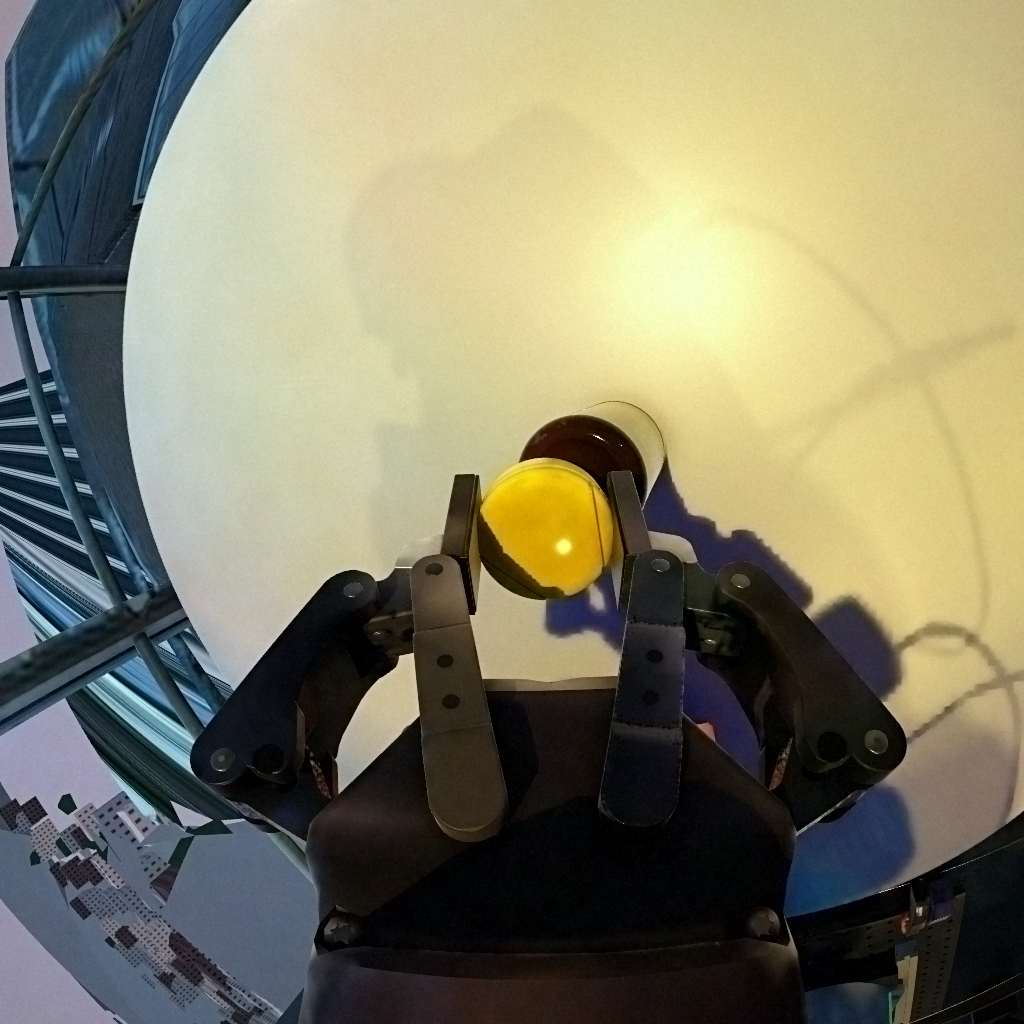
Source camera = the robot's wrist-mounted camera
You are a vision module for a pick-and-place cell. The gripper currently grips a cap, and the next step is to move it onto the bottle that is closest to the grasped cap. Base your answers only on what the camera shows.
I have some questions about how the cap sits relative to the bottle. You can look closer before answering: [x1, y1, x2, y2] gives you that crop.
[420, 390, 650, 620]
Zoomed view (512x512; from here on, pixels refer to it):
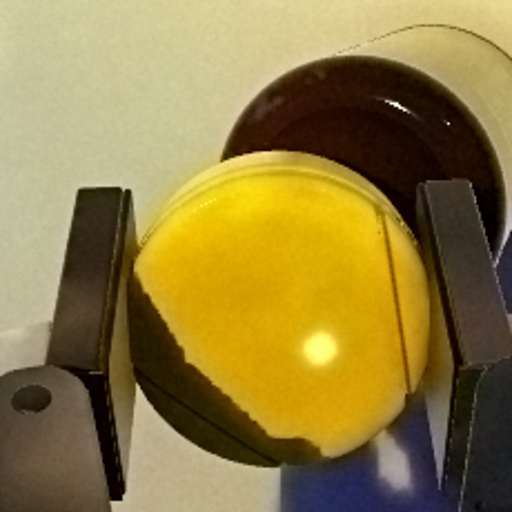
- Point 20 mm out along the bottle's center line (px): (272, 281)
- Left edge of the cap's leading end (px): (136, 289)
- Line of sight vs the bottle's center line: 21°
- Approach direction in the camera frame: [0.36, -0.27, 0.89]
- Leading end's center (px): (278, 291)
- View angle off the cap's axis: 17°
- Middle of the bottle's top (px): (314, 243)
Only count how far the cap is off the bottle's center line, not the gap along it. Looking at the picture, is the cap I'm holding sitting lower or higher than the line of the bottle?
lower
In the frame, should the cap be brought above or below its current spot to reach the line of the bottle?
Above
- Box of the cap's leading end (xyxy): [136, 150, 421, 423]
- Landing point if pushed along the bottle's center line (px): (300, 271)
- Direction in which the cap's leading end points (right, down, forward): [0.06, -0.28, 0.96]
